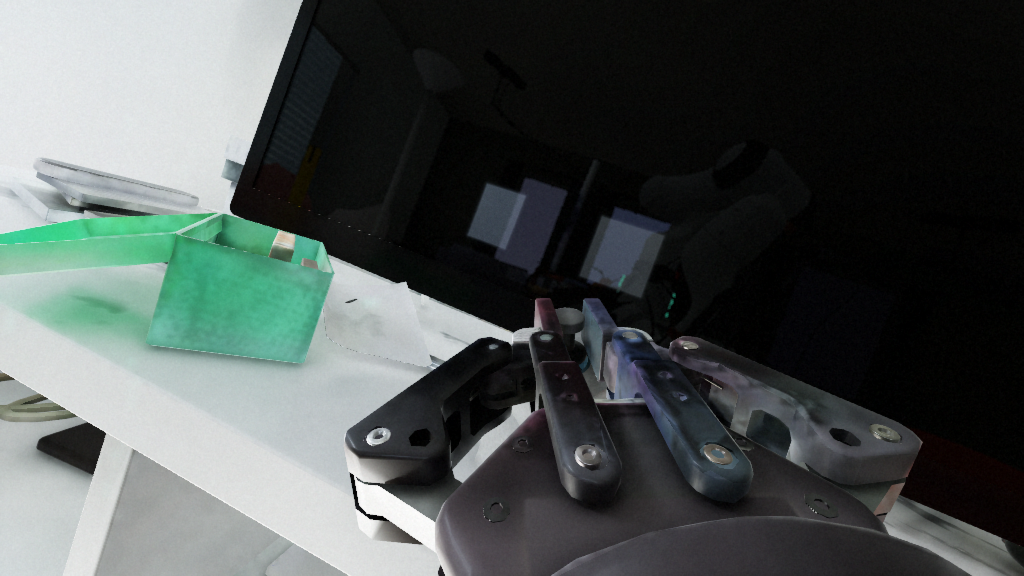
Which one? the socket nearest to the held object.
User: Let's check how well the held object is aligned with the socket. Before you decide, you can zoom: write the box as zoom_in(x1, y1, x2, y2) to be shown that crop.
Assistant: zoom_in(510, 300, 610, 400)
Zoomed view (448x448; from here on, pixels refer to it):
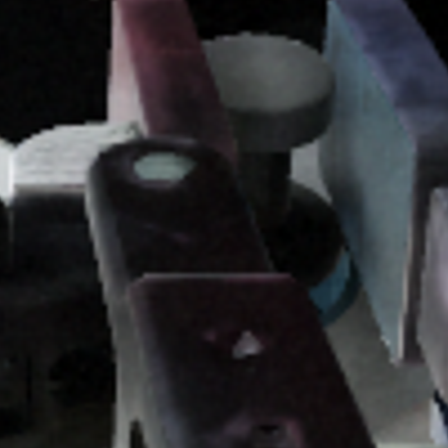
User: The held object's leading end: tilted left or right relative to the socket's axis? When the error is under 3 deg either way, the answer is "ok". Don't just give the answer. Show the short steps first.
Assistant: Leading end at [249, 245]
20 mm back along its center line: [256, 86]
If it were straight, that would be at [255, 104]
The difference has a component of 0.1 px left
At about 9.96 px/mm, that's 0.1 / 9.96 = 0.0 mm
Its tail end leans asin(0.0 / 20) = 0° that way
=> ok
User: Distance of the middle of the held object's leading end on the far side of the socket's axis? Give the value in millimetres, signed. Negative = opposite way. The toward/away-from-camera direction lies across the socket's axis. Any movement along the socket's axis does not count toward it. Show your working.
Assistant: Leading end at [249, 245], socket at [251, 258]
Gap along the axis ≈ 1.5 mm
Pushed straight in, it lands at [248, 255]
Its miss has a component of 2.9 px away from the camera
Scale that way ≈ 6.71 px/mm
Offset = 2.9 / 6.71 = 0.4 mm
=> +0.4
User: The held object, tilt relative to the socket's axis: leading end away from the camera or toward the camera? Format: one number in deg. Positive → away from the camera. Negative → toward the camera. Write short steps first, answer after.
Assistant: Leading end at [249, 245]
20 mm back along its center line: [256, 86]
If it were straight, that would be at [255, 104]
The difference has a component of 18.9 px away from the camera
At about 6.35 px/mm, that's 18.9 / 6.35 = 3.0 mm
Its tail end leans asin(3.0 / 20) = 9° that way, so its leading end points toward the camera
=> -9
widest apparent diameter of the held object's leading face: 187 px
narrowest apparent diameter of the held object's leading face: 112 px
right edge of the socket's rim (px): [349, 265]
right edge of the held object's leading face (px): [343, 252]
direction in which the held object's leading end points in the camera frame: [0.03, 0.90, 0.44]
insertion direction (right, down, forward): [0.05, 0.82, 0.57]
